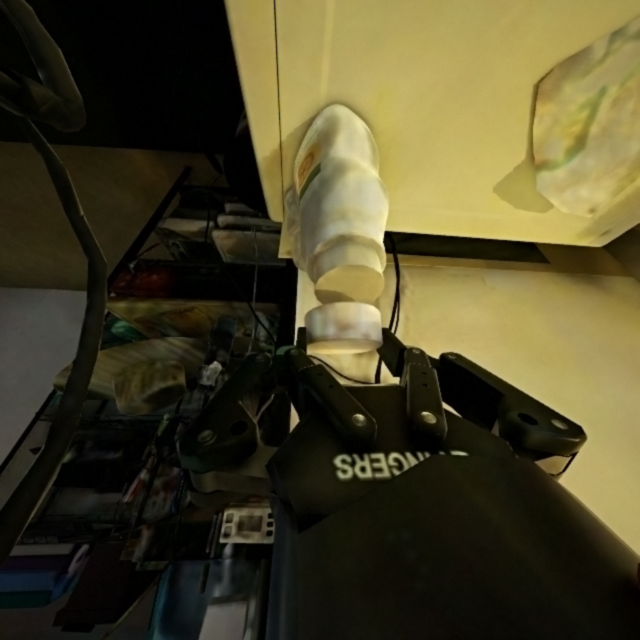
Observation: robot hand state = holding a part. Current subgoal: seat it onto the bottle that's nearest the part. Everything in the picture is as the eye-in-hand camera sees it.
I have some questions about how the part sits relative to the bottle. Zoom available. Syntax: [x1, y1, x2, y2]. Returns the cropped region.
[220, 220, 390, 390]
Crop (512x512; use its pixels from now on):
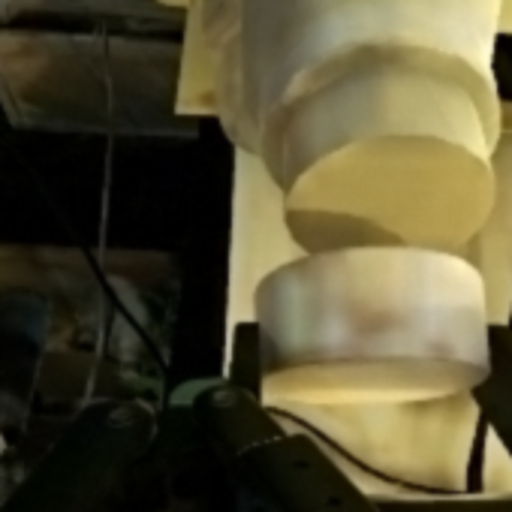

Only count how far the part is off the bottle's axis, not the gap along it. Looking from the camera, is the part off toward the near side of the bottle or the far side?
Far side

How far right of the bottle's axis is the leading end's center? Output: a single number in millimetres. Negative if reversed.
-8.5

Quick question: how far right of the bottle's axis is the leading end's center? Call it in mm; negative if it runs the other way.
-8.5

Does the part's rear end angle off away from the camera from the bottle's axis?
Yes

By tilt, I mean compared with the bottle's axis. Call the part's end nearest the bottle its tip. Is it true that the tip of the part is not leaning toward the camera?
No

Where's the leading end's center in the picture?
(366, 290)

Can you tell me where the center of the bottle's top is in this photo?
(388, 212)

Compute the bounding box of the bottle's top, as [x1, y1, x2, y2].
[285, 135, 494, 270]

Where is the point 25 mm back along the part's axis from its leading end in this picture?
(371, 379)

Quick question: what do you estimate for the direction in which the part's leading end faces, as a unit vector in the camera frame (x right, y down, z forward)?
[-0.02, -0.94, 0.33]

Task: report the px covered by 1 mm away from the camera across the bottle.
2.4

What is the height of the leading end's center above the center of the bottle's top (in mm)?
13.7 mm

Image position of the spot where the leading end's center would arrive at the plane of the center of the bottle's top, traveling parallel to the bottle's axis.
(362, 250)

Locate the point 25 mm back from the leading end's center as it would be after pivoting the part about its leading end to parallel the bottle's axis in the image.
(374, 372)
